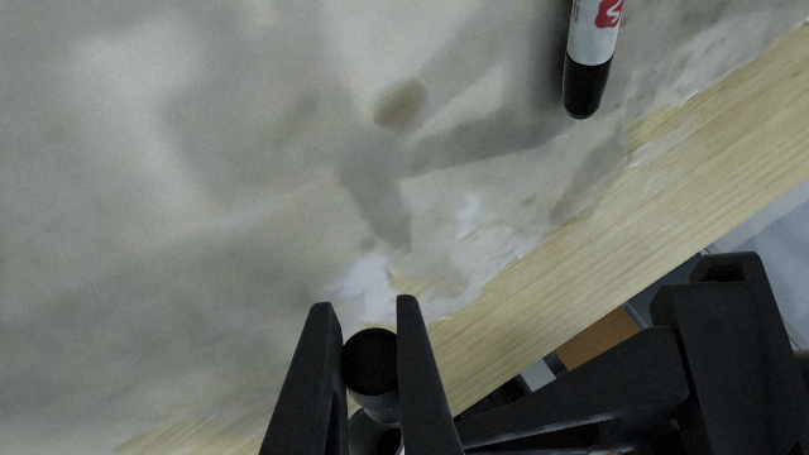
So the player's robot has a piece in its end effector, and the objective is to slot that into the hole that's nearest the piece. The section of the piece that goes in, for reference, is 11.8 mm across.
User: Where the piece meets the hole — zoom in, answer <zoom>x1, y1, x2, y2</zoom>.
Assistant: <zoom>240, 245, 450, 455</zoom>
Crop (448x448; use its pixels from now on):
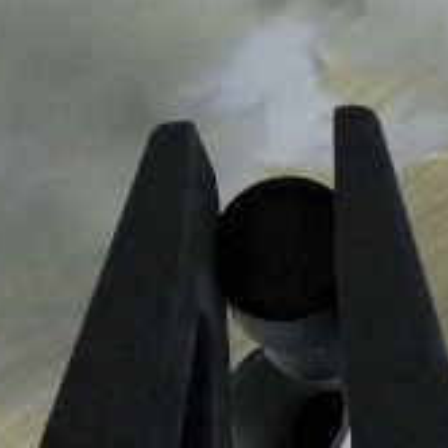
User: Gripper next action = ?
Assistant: Swing the piece's back end 8.2° to the left and 2.1° toward the bottom of the picture, pivoting on its leading end. Shift the piece 0.004 m to the left and 0.008 m toward the bottom of the picture. Then guide it straight in.
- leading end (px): [318, 324]
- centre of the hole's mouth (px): [285, 407]
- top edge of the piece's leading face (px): [318, 268]
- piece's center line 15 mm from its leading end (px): [297, 277]
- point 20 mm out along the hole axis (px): [221, 362]
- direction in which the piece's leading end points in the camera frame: [0.11, 0.51, 0.85]
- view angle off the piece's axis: 18.1°
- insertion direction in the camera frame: [0.25, 0.47, 0.85]
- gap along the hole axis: 0.001 m
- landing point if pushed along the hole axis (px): [321, 327]
